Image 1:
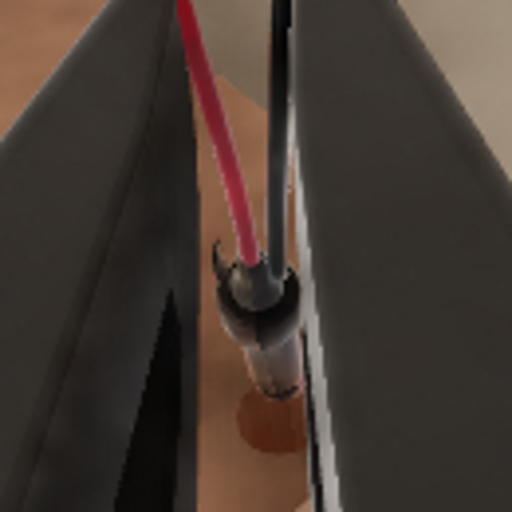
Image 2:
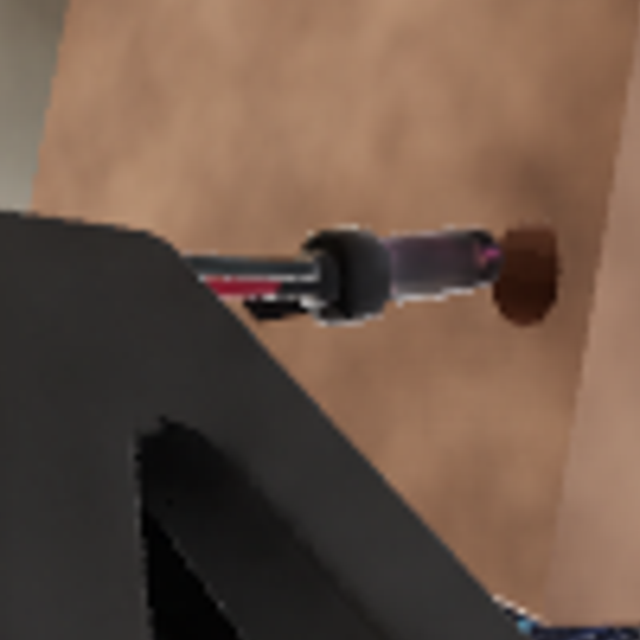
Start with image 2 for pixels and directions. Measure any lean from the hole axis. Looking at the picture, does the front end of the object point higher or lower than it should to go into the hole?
higher
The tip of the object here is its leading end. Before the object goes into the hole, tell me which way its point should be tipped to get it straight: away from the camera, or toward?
Toward
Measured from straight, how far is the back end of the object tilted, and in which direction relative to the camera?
7°, toward the camera
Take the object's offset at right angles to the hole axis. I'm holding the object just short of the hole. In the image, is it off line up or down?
up
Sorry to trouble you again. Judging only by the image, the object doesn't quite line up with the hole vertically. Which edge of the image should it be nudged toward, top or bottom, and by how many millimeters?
Bottom, 0.6 mm
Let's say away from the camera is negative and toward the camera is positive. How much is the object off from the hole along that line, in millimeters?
-0.6 mm
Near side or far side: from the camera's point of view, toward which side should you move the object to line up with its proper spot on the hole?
Near side
